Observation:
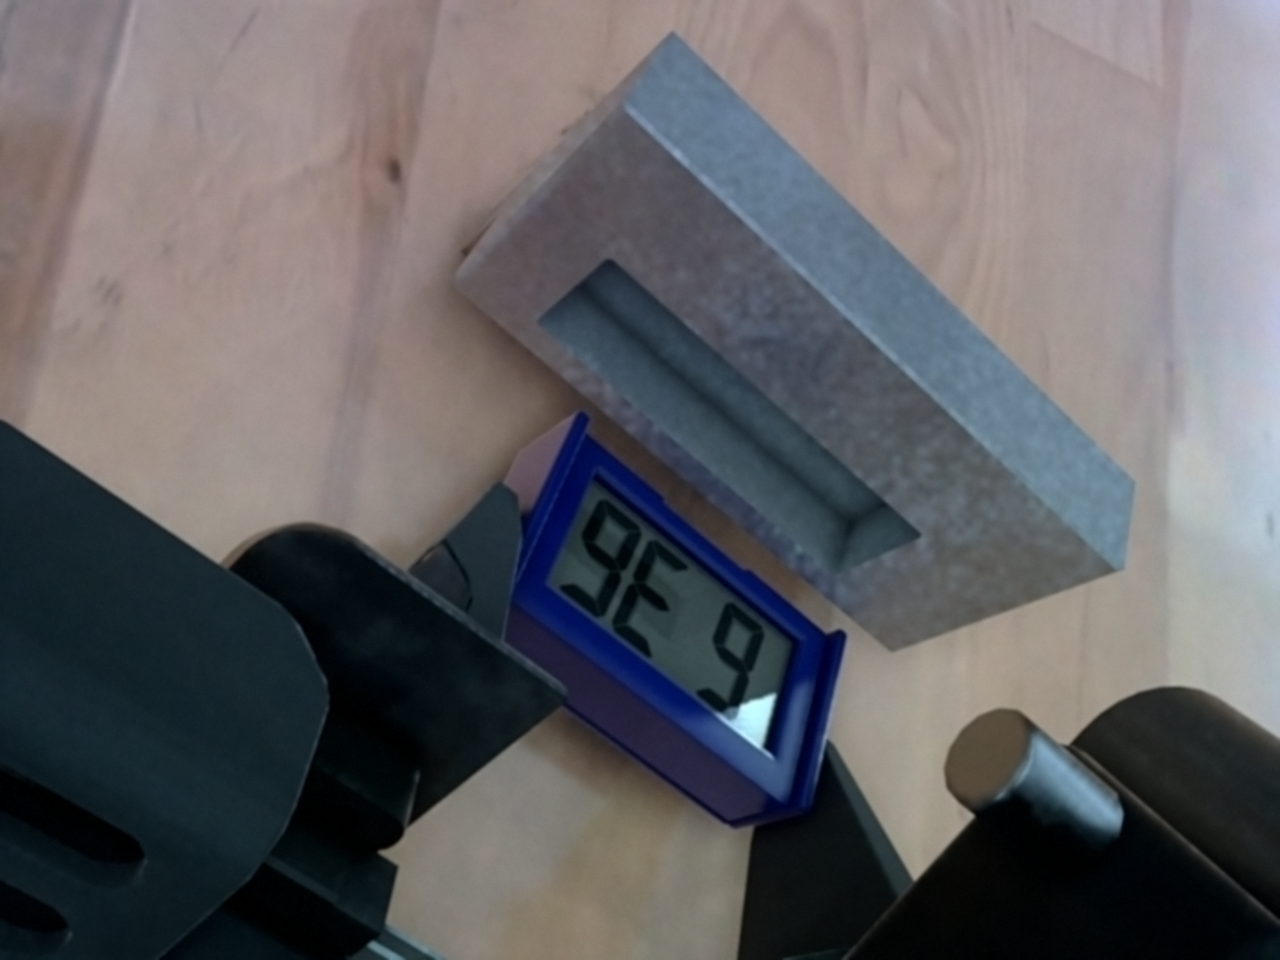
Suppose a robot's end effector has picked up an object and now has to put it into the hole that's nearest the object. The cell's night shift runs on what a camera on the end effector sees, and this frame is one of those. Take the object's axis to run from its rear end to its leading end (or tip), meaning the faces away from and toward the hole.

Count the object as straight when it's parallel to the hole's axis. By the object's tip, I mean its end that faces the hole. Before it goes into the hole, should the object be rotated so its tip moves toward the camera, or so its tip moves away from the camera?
It should be rotated so its tip moves toward the camera.

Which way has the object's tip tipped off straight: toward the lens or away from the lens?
Away from the lens, by 2°.

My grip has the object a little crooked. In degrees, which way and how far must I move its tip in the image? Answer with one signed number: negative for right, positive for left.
-3°

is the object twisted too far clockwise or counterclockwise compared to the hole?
clockwise

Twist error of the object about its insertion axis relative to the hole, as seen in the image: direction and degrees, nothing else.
clockwise 3°

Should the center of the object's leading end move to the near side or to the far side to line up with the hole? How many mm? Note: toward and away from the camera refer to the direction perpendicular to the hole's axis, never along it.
25.8 mm to the near side

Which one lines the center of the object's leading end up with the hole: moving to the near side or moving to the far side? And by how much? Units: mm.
25.8 mm to the near side
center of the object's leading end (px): x=688, y=543
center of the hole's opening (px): x=731, y=430
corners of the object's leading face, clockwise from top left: x=518, y=449, x=582, y=406, x=850, y=633, x=779, y=660
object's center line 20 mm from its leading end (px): x=655, y=640
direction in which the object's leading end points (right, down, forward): [0.28, -0.71, 0.65]
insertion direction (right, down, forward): [0.34, -0.70, 0.62]
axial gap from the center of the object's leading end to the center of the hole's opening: 3.2 mm
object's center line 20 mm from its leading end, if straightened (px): x=647, y=639
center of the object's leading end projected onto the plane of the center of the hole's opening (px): x=695, y=529
